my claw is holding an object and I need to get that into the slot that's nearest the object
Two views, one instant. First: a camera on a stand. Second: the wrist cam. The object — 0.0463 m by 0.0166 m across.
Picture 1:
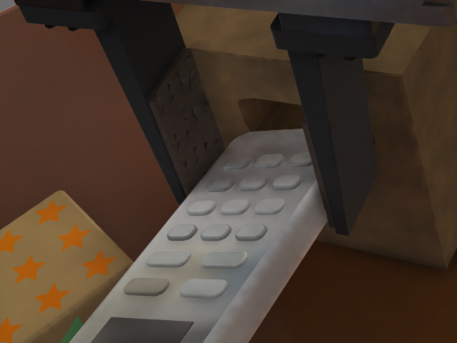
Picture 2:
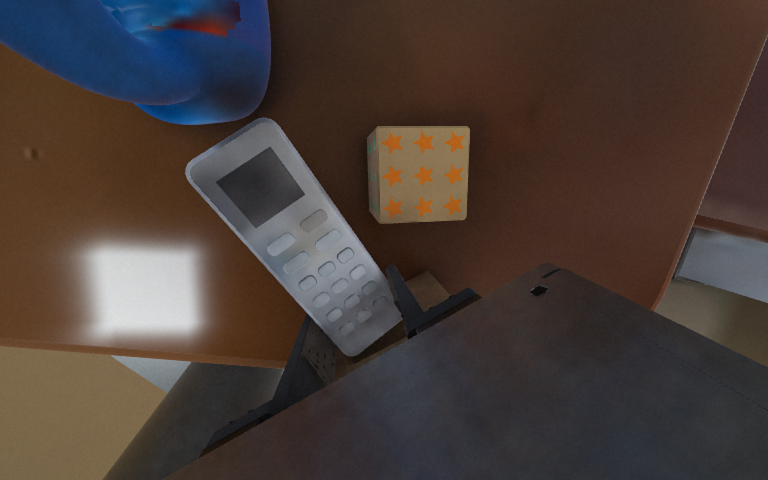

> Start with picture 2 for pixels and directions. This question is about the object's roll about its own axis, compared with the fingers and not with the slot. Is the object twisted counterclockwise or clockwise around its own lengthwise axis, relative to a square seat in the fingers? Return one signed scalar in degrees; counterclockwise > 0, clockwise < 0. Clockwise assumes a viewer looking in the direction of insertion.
12
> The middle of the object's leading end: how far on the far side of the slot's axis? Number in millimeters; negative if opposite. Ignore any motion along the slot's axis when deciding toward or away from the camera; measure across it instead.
4.2
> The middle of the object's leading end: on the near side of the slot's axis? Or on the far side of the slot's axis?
Far side
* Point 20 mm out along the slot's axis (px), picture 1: (278, 169)
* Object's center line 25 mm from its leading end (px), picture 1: (272, 186)
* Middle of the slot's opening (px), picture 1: (306, 127)
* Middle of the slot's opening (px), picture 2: (380, 339)
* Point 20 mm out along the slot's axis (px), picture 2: (366, 313)
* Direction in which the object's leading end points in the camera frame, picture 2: [0.48, 0.75, 0.45]
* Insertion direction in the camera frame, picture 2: [0.43, 0.86, 0.26]
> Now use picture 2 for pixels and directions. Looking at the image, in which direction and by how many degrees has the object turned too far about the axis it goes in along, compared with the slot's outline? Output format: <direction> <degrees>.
counterclockwise 9
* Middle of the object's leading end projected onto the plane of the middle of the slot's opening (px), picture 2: (380, 335)
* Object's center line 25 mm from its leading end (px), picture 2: (357, 305)
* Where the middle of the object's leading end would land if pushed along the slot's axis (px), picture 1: (308, 136)
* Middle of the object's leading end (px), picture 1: (303, 143)
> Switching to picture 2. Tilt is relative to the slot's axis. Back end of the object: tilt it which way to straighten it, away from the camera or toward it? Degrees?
Away from the camera, 10°
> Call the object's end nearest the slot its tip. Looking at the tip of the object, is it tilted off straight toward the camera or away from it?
Away
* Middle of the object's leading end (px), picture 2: (377, 331)
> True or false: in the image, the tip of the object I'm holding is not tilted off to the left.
True
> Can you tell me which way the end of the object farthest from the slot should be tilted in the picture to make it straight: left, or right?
Right
